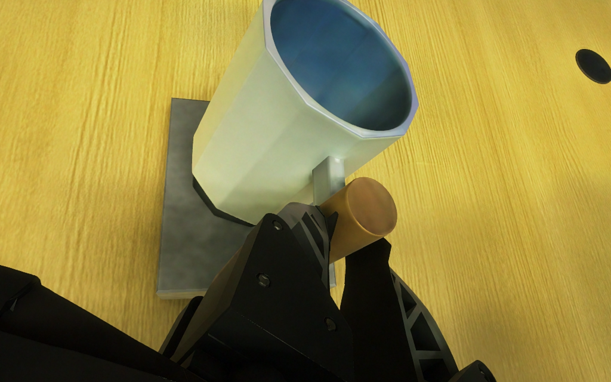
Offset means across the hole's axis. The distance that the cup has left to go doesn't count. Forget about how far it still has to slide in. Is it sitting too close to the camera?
Yes
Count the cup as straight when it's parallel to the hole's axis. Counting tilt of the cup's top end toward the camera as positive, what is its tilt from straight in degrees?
-8°
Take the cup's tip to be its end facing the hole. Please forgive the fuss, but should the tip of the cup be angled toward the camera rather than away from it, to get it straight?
No
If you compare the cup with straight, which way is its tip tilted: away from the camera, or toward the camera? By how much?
Toward the camera, 8 degrees
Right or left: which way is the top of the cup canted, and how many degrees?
Right, 15 degrees
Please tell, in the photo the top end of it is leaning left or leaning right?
right
